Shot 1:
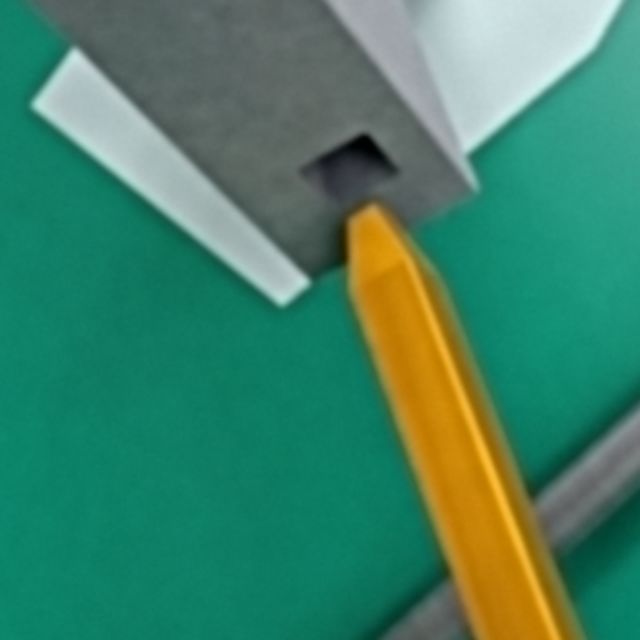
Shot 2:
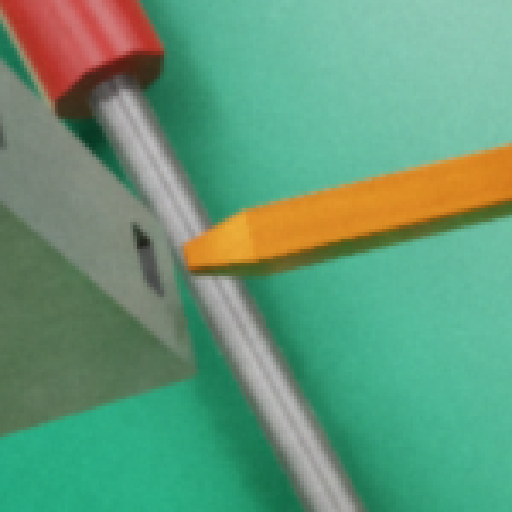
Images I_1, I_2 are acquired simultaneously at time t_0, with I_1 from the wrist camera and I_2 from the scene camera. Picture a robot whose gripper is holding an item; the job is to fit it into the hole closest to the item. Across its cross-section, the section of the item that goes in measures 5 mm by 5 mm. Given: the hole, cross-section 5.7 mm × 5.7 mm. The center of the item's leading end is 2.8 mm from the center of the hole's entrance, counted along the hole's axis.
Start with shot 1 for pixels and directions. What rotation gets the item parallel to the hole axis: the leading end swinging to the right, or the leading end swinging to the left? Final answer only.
right
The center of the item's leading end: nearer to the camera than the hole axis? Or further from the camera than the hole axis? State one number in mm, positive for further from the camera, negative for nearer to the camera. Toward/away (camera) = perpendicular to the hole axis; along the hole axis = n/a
2
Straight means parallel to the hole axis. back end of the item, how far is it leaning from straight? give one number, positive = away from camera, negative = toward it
+8°
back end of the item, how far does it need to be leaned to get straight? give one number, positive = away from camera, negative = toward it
-8°
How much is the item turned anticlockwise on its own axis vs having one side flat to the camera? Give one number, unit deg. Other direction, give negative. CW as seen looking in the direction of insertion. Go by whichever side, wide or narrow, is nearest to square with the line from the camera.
19
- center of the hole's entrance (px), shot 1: (349, 171)
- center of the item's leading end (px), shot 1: (368, 215)
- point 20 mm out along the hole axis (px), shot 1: (427, 397)
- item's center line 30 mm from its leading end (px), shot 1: (516, 603)
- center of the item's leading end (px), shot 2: (185, 260)
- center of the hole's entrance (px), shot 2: (148, 260)
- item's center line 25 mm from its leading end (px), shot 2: (466, 191)
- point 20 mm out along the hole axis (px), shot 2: (368, 190)
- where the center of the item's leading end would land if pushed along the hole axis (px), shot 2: (155, 270)
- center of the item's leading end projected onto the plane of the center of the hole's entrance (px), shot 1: (358, 187)
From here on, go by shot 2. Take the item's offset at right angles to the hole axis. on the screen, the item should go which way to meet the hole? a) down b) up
b
